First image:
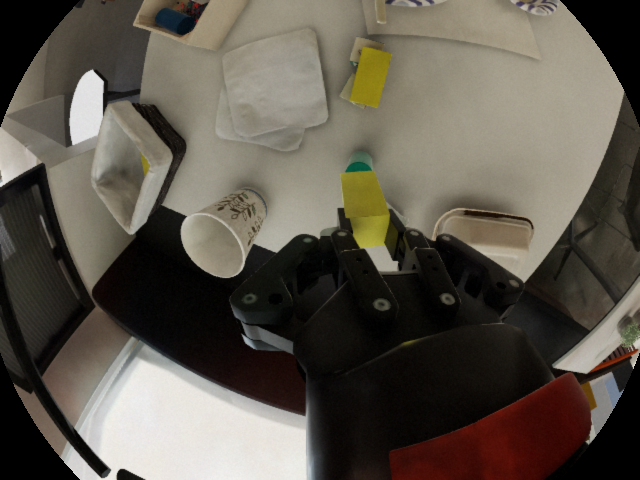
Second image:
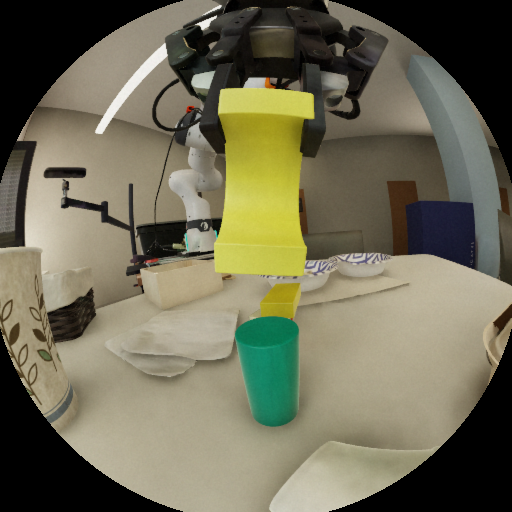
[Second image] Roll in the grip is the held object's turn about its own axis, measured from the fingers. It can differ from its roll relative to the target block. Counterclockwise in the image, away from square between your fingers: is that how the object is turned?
Yes
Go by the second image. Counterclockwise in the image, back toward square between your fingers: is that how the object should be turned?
No
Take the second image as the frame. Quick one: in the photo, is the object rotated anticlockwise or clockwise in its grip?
It's rotated anticlockwise in its grip.
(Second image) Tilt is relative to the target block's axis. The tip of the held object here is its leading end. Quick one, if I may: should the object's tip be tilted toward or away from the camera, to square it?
Toward
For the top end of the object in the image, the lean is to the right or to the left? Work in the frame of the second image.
right
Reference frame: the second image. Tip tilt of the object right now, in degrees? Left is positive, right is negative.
+8°
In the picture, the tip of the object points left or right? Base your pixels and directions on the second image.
left
